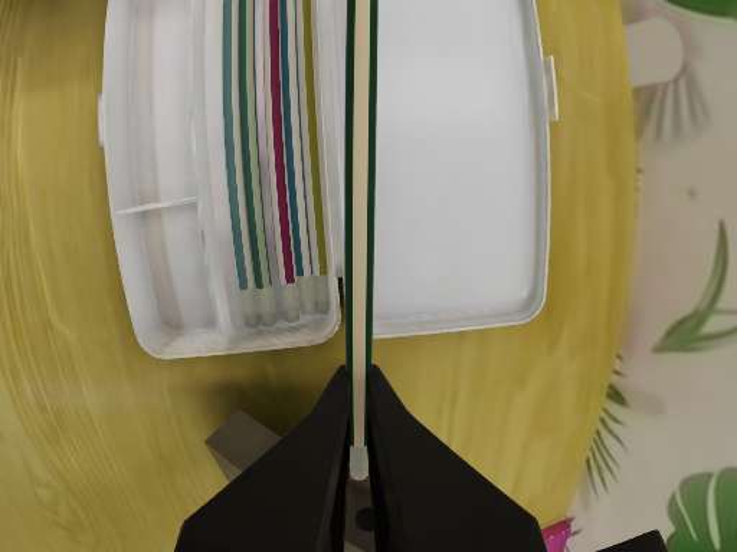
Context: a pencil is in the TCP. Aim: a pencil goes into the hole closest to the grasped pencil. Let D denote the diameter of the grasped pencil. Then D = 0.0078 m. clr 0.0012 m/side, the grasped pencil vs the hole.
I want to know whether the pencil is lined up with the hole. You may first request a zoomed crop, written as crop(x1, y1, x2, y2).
crop(280, 380, 430, 530)
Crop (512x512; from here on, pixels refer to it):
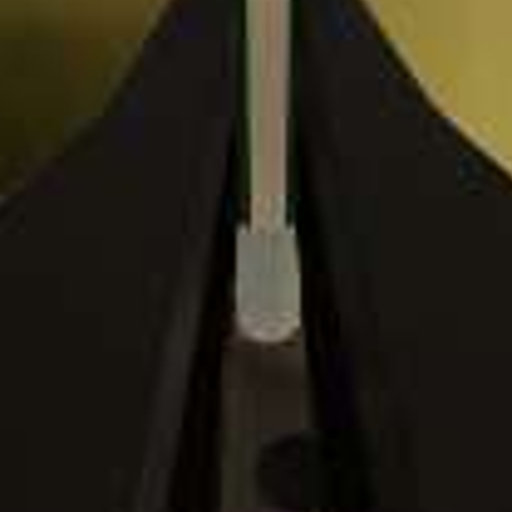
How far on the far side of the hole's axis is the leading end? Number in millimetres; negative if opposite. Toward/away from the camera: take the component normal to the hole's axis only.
+13.5
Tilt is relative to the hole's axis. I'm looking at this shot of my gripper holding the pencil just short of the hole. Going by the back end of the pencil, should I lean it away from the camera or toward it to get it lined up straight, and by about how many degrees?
Toward the camera, 14°
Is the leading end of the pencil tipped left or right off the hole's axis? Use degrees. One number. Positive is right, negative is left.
0
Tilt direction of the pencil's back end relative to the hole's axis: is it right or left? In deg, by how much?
0 deg
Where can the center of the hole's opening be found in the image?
[302, 473]
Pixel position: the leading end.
[267, 322]
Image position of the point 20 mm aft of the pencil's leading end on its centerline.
[267, 194]
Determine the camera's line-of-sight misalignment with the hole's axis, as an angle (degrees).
19
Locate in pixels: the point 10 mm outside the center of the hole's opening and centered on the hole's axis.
[304, 443]
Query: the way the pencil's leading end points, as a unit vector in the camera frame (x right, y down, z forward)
[-0.01, 0.94, 0.34]
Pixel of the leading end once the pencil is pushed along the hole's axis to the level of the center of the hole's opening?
[267, 365]
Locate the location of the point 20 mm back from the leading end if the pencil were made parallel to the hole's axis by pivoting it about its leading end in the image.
[267, 233]
